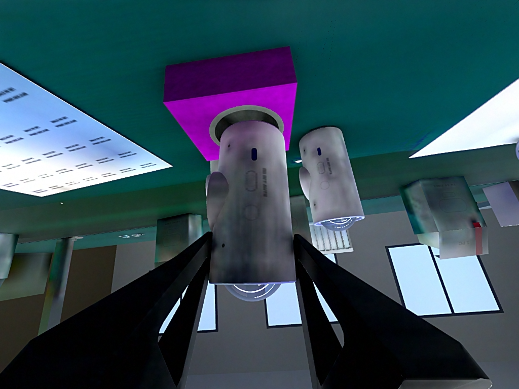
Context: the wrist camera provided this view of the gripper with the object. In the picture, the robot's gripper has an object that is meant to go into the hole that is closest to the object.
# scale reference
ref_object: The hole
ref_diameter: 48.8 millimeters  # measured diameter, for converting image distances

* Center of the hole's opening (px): [247, 133]
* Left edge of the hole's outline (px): [215, 136]
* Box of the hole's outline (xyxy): [215, 109, 278, 150]
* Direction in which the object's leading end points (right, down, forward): [-0.02, -0.92, 0.39]
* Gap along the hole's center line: 0.88 cm
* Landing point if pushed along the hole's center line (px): [251, 132]
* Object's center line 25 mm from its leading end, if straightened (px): [255, 172]
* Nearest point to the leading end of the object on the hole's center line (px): [248, 143]

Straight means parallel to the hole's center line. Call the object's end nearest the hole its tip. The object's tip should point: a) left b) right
a

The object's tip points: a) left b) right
b

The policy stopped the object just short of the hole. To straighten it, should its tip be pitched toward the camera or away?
Its tip should be pitched toward the camera.

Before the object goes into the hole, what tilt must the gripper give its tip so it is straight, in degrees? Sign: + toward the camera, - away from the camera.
+6°

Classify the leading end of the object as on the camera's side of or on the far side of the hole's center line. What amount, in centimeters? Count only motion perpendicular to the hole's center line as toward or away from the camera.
0.02 cm to the far side

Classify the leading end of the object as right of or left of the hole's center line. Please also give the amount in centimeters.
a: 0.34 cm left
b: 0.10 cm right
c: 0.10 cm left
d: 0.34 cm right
d

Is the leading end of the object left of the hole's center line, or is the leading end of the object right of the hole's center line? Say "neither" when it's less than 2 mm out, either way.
Right
